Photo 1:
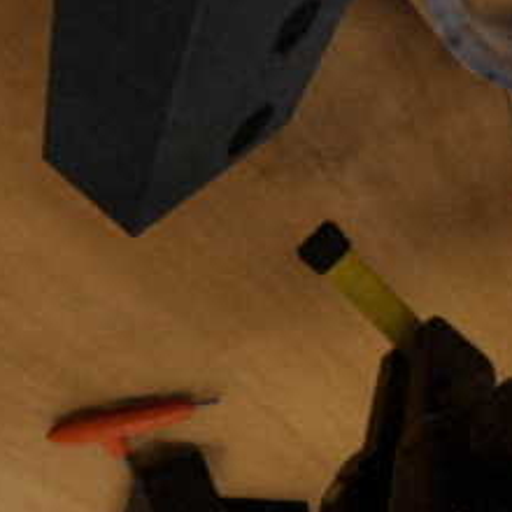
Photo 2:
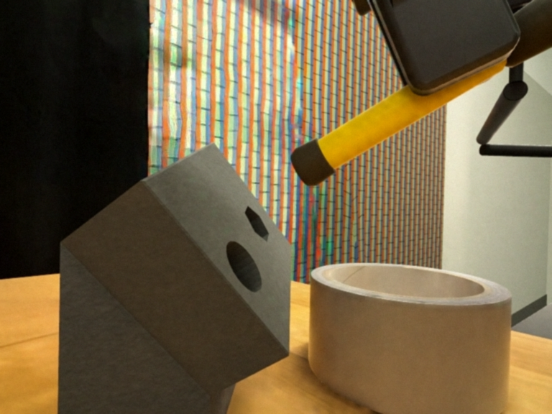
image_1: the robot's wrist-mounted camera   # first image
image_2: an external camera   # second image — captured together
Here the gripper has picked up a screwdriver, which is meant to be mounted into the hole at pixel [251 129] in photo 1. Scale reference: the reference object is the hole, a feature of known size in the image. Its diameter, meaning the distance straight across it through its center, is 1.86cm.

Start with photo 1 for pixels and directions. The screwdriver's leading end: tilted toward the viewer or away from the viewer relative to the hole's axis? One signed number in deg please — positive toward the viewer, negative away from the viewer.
8

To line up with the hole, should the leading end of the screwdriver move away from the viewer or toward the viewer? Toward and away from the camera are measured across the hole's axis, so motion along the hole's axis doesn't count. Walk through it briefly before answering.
Photo 1: leading end at [311, 234], hole at [251, 129]
Photo 2: leading end at [300, 170], hole at [244, 265]
Let g be the gap along the axis, d the offset away from photo 1's camera, and s the offset downward in photo 1
s ≈ 10.7 mm
In photo 1 it looks 28.0 mm out along the axis: 0.96 g + 0.27 d - 0.01 s = 28.0
In photo 2 it looks -15.2 mm across the axis (down is positive): 0.87 d - 0.49 s = -15.2
Solving: g = 32.5 mm, d = -11.4 mm
Answer: away

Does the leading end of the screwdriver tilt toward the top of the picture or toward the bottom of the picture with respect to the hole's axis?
up
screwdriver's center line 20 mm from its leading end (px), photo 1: [367, 291]
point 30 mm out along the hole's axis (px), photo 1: [334, 200]
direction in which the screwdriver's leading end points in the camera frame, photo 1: [-0.70, -0.72, -0.04]
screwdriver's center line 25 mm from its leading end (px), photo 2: [379, 123]
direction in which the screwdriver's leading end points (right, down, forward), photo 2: [-0.80, 0.46, 0.38]
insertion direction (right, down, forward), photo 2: [-0.81, 0.53, 0.23]
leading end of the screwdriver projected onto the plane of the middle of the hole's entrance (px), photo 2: [216, 227]
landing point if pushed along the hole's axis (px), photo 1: [215, 152]

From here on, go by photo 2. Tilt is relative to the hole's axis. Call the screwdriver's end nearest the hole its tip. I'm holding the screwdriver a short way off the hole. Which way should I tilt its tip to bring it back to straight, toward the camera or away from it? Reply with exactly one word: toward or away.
toward

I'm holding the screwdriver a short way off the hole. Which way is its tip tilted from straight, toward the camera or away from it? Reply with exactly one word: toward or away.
away
